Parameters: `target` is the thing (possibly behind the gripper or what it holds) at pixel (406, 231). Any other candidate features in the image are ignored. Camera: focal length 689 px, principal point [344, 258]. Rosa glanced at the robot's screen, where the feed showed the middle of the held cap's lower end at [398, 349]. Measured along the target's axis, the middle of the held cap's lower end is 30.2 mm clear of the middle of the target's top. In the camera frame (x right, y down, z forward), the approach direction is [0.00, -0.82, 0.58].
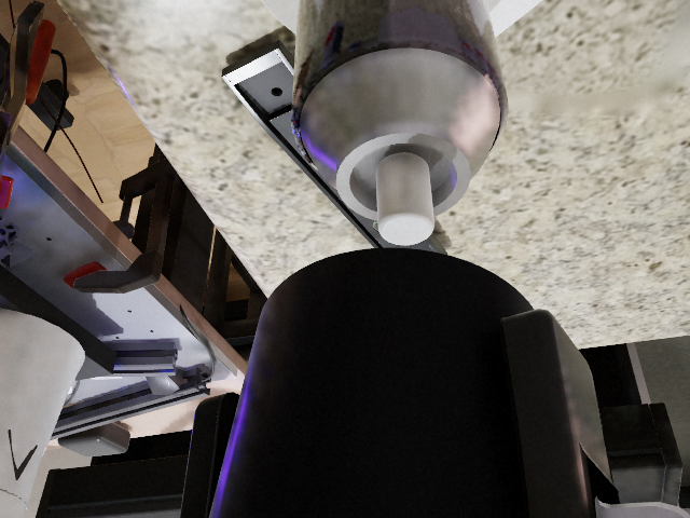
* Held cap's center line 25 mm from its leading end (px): [390, 476]
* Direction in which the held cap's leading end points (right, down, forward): [0.10, -0.70, 0.71]
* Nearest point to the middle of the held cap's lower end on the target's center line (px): [414, 360]
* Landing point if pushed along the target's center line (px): [391, 218]
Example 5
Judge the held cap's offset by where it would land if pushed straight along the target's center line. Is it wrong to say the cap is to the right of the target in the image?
Yes
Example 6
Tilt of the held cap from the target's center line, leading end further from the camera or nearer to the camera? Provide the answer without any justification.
Further
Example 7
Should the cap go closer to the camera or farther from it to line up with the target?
Farther
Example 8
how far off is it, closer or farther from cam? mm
closer, 4.7 mm
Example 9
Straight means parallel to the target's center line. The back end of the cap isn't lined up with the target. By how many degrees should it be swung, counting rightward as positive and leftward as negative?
+5°
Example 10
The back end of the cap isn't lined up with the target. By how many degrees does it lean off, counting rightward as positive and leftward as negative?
-5°
